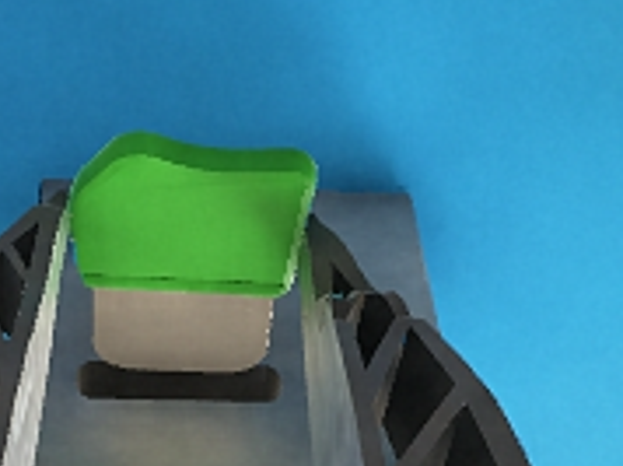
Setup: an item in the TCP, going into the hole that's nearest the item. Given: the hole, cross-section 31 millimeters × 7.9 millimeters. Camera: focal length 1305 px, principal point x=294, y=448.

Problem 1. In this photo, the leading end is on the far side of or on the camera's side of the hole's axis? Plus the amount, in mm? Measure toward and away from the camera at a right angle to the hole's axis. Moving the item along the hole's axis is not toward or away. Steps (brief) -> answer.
Leading end at x=179, y=370, hole at x=179, y=381
Gap along the axis ≈ 4.1 mm
Pushed straight in, it lands at x=178, y=389
Its miss has a component of 8.4 px towards the camera
Scale that way ≈ 4.75 px/mm
Offset = 8.4 / 4.75 = 1.8 mm
Final answer: 1.8 mm to the camera's side

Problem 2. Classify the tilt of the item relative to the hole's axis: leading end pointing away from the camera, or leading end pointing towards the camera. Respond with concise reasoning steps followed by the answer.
Leading end at x=179, y=370
30 mm back along its center line: x=187, y=243
If it were straight, that would be at x=188, y=207
The difference has a component of 31.9 px towards the camera
At about 4.9 px/mm, that's 31.9 / 4.9 = 6.5 mm
Its rear end leans asin(6.5 / 30) = 13° that way, so its leading end points away from the camera
Final answer: away

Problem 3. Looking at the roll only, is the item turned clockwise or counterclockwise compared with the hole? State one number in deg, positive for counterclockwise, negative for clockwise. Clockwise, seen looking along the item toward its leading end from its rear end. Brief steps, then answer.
Across its leading end, its midline runs from x=109, y=367 to x=247, y=373
Matched to the hole, that would run from x=109, y=368 to x=247, y=371
So it's rolled about 1° clockwise
Final answer: -1

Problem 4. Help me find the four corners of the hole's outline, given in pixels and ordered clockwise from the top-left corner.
x=76, y=360, x=279, y=365, x=283, y=402, x=74, y=398

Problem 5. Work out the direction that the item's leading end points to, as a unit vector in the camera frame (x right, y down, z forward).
[-0.11, 0.49, 0.87]

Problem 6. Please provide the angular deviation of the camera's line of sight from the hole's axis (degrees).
45
